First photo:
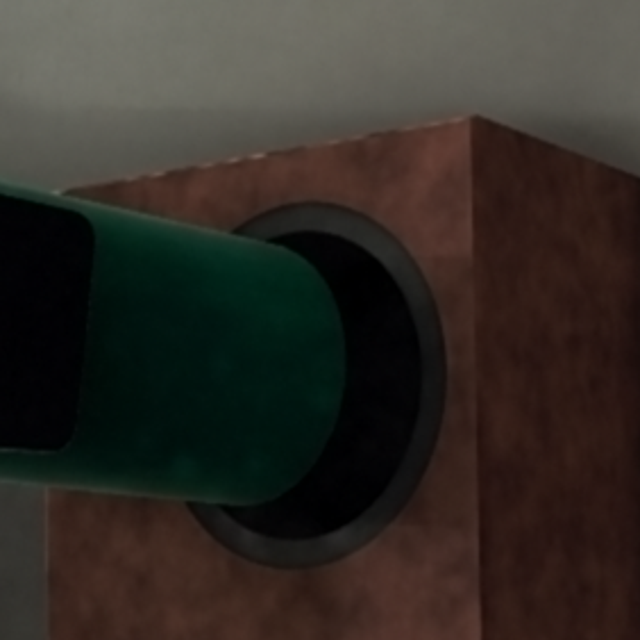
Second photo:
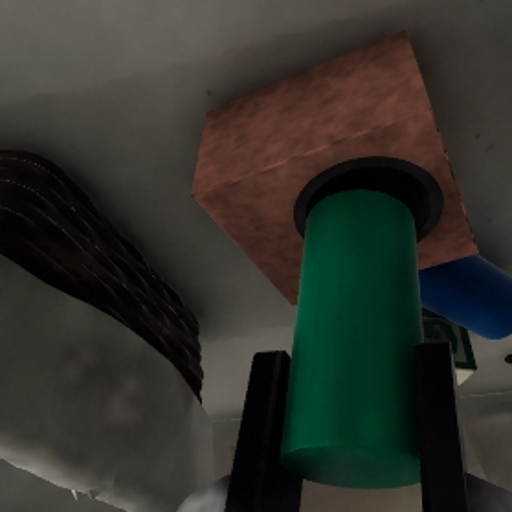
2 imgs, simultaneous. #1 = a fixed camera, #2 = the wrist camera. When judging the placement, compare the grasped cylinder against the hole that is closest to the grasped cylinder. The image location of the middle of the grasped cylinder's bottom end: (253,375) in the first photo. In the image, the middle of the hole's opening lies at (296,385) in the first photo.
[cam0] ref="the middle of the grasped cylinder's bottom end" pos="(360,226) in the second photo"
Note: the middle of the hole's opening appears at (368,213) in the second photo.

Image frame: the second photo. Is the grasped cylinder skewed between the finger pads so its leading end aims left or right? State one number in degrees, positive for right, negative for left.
0
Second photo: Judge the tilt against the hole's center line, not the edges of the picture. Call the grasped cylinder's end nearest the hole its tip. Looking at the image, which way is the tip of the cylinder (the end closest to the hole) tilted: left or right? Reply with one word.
right
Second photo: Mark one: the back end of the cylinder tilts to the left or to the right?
left
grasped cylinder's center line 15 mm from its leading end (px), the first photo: (148,357)
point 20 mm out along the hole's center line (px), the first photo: (173,364)
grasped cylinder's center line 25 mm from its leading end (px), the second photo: (358,307)
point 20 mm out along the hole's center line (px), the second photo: (377,273)
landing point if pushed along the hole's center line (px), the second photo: (358,214)
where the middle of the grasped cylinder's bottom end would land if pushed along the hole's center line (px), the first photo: (278,379)
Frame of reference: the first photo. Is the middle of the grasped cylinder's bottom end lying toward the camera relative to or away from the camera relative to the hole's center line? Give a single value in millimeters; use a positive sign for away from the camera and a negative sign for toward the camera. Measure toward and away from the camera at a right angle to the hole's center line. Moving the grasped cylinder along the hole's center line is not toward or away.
+2.6
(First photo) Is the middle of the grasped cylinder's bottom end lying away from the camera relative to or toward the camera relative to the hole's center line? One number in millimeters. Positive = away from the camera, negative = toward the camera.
+2.6
